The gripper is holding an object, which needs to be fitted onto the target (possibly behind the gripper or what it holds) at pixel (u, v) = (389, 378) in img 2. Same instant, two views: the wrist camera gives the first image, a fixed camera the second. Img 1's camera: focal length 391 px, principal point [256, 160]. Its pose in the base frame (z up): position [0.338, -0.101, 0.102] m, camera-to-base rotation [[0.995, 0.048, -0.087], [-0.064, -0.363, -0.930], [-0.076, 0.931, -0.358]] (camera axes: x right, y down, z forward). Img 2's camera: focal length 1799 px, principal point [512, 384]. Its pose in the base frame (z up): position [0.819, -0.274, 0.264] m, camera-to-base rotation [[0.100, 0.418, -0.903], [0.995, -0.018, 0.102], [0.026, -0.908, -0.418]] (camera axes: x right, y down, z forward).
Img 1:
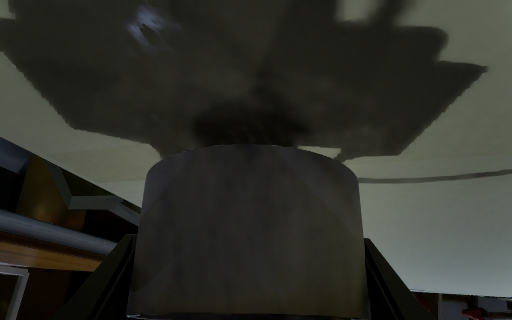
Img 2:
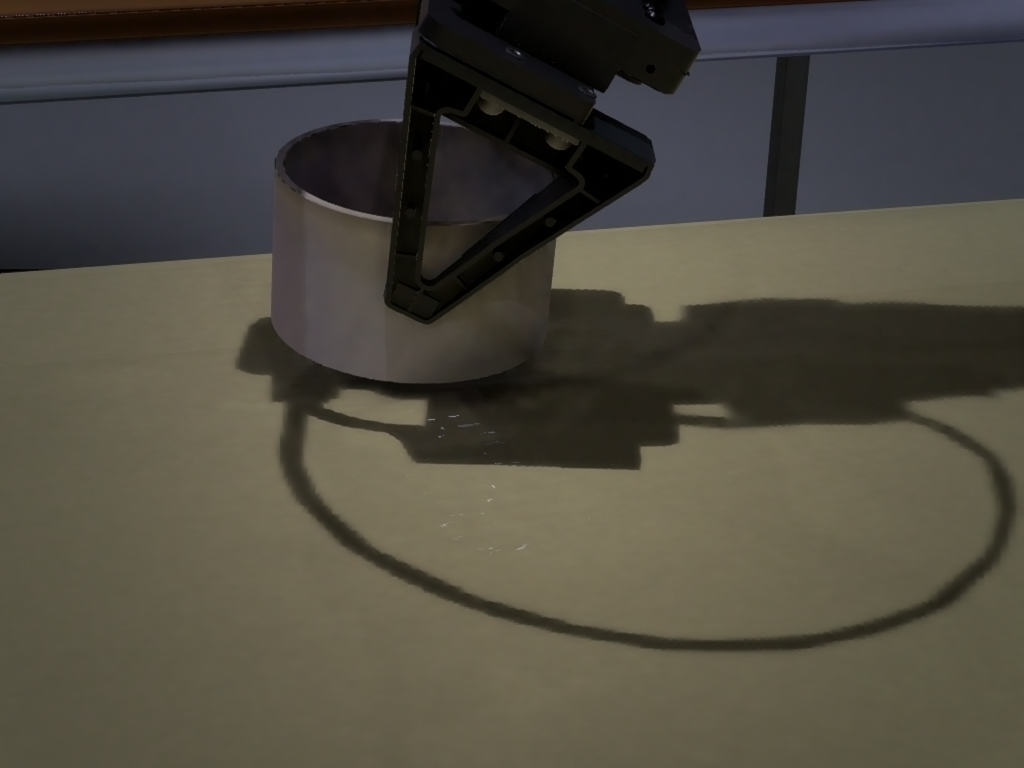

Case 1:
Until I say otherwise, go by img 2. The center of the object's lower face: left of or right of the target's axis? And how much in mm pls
right, 6.1 mm
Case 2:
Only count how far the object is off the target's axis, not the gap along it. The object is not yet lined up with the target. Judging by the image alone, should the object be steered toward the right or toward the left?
Toward the left
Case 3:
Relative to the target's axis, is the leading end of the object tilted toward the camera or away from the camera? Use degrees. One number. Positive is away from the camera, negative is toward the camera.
+3.3
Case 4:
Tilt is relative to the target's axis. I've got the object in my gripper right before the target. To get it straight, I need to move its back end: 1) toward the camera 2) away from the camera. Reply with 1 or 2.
2
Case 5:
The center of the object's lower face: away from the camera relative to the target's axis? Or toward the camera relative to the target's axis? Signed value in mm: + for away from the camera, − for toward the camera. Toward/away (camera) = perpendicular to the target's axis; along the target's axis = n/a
+2.8
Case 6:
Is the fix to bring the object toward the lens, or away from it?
Toward the lens, 2.8 mm.
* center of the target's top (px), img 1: [262, 153]
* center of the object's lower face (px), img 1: [252, 189]
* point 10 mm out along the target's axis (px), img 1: [260, 175]
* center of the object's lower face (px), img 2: [409, 319]
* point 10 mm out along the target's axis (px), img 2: [389, 348]
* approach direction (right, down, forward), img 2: [-0.03, 0.91, 0.42]
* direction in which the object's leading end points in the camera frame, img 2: [-0.08, 0.88, 0.46]
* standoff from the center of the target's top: 18.3 mm
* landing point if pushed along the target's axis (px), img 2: [409, 375]
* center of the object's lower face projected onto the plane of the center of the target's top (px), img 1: [255, 147]
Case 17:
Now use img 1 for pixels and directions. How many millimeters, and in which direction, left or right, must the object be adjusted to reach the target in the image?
3.1 mm, right
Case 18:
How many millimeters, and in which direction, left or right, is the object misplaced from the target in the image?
3.1 mm, left
